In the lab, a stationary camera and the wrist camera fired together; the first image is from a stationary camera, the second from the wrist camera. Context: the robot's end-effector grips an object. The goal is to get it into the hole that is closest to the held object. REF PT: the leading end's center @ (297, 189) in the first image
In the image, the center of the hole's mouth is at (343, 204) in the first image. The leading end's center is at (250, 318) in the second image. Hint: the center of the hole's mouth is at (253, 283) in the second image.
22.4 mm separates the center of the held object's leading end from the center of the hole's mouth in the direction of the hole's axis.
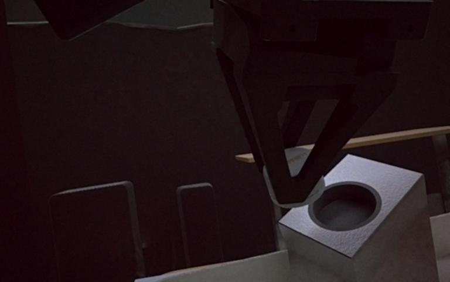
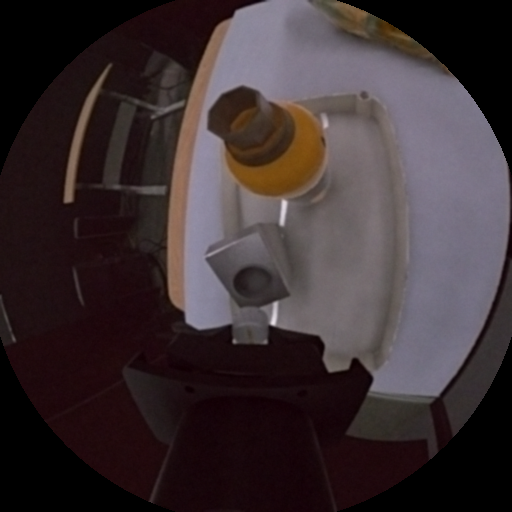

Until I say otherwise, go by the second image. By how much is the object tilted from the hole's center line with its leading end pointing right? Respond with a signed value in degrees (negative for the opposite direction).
1
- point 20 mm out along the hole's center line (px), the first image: (336, 178)
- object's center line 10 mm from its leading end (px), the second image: (250, 327)
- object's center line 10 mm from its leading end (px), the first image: (293, 175)
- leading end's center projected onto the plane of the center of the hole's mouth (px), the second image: (250, 302)
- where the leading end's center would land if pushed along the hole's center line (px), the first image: (306, 218)
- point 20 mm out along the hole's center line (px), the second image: (253, 297)
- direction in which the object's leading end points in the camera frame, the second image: [0.00, -0.46, 0.89]
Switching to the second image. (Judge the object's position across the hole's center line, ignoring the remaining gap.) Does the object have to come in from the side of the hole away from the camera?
Yes
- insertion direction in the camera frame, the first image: [0.33, 0.81, 0.48]
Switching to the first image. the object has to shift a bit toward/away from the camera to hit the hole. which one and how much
away, 4 mm
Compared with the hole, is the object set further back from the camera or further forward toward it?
Further forward
